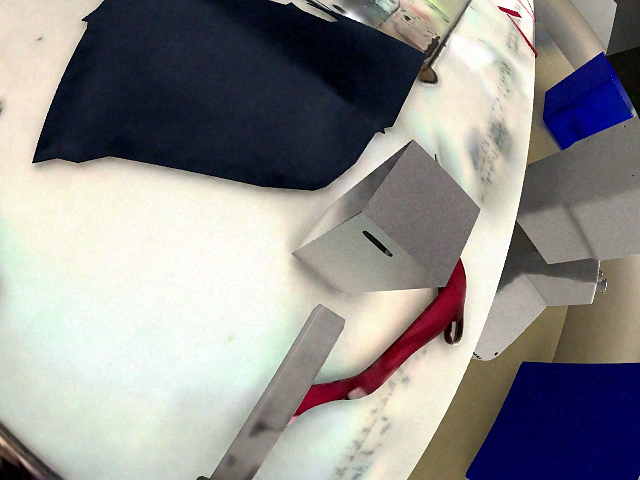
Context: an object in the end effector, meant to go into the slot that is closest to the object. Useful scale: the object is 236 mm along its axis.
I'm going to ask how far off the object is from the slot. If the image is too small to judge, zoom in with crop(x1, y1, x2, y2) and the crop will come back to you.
crop(220, 200, 450, 430)
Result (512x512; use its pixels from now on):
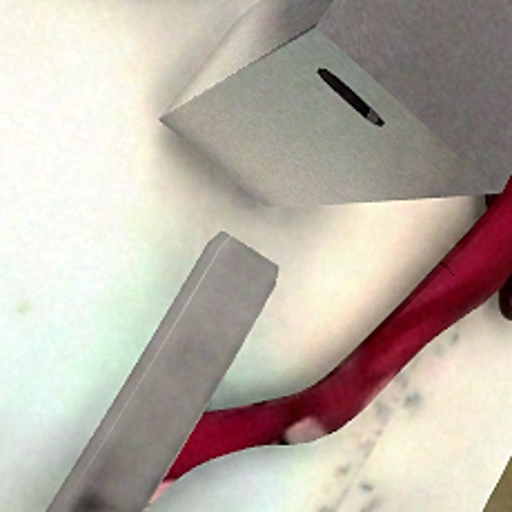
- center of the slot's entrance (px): (351, 97)
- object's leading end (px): (250, 249)
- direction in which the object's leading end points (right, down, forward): [0.49, -0.79, 0.36]
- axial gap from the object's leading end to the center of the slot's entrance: 27 mm
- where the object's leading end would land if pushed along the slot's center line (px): (351, 100)
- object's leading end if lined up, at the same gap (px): (249, 247)
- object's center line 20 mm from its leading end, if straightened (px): (164, 370)

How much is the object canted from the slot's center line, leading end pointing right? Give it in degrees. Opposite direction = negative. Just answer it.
-5

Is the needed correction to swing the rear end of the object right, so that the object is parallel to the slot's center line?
no

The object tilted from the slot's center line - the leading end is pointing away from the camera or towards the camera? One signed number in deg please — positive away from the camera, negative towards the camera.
+1
